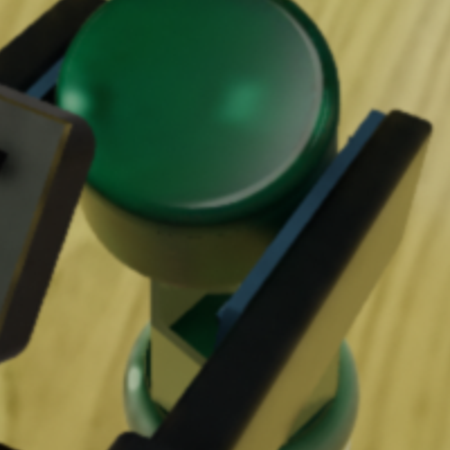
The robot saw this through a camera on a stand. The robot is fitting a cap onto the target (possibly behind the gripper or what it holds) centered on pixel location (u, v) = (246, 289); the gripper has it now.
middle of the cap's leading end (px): (206, 166)
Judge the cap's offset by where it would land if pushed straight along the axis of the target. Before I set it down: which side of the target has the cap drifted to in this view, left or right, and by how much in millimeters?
Left, 5.9 millimeters
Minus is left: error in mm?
-5.9 mm
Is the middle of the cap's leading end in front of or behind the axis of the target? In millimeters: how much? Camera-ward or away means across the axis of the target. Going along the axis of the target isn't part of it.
2.7 mm in front
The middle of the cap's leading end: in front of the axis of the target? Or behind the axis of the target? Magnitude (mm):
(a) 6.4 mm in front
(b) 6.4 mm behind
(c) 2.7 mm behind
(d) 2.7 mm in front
d
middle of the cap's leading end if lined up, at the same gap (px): (252, 151)
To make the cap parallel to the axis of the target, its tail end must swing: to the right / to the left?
right
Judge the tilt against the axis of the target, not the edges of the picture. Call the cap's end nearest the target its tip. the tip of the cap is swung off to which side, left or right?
right
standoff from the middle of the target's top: 32.9 mm
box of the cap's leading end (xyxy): [76, 50, 337, 290]
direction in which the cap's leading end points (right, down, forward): [0.04, 0.50, 0.87]
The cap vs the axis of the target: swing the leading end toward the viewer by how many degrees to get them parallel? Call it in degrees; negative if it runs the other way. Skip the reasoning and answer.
11
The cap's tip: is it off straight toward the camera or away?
Away, by 11°.
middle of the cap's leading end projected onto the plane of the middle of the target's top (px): (204, 304)
